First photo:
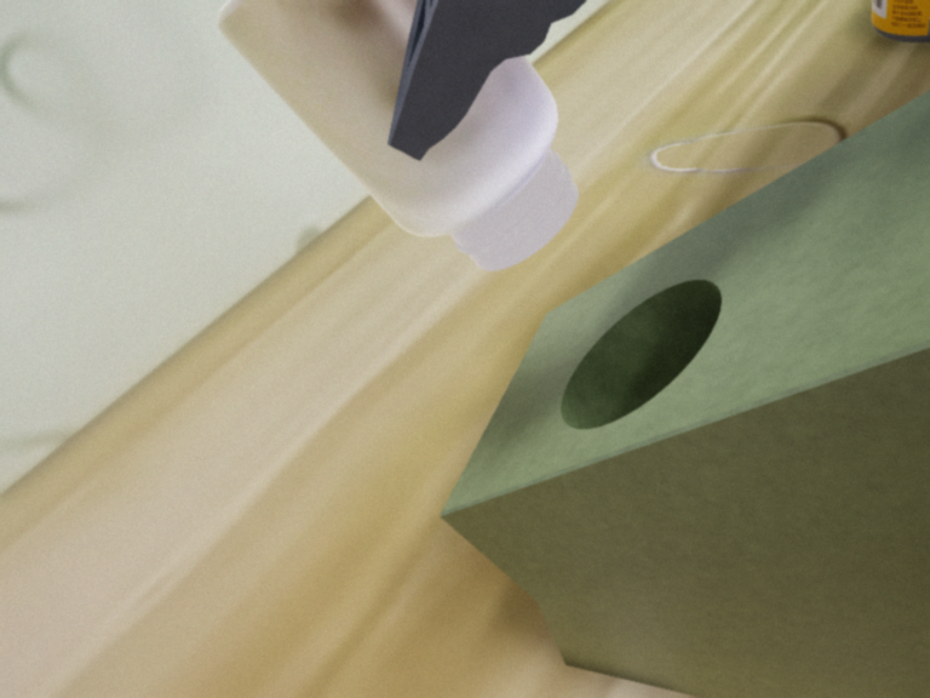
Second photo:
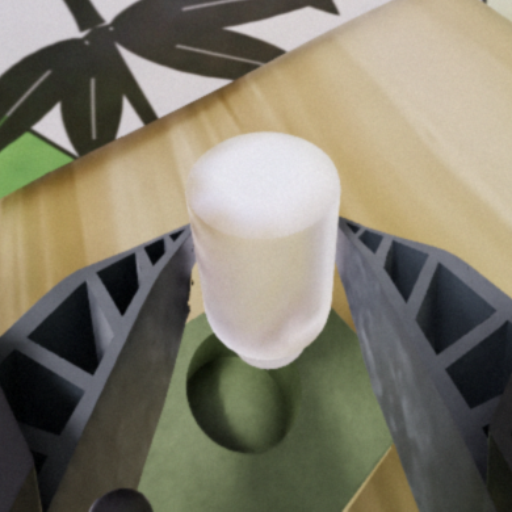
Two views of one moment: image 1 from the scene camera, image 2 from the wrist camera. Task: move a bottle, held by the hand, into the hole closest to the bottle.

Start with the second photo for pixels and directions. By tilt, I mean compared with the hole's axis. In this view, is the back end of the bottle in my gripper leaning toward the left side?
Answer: Yes
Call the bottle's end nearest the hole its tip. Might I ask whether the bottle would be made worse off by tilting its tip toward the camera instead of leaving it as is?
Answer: No
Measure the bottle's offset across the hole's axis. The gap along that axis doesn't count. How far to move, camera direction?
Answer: 1 mm away from the camera.
